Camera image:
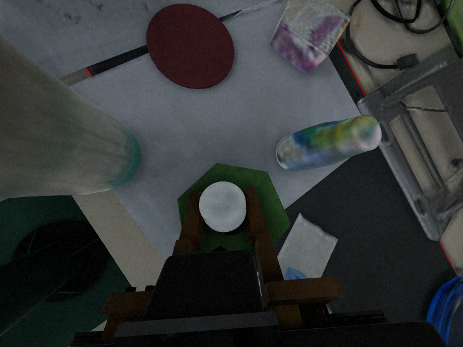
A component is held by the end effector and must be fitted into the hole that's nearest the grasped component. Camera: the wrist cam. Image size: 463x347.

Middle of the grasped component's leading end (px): x=224, y=209
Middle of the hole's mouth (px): x=230, y=210
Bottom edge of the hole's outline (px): x=230, y=235
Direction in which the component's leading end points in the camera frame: [0.06, 0.50, 0.87]
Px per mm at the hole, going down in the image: 1.3
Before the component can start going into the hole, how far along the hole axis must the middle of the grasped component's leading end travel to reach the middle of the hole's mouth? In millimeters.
Can't tell exactly from nearly end-on: probably 0 to 12 mm. A look from the side would help.
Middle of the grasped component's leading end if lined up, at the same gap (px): x=230, y=207
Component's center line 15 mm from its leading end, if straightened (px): x=221, y=203
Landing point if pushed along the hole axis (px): x=225, y=212
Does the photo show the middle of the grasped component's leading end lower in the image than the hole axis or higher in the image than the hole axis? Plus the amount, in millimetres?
Lower, 1.1 mm
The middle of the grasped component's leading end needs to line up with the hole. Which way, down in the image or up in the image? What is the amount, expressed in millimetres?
Up, 1.1 mm
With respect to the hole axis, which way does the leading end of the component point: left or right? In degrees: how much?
Left, 1°
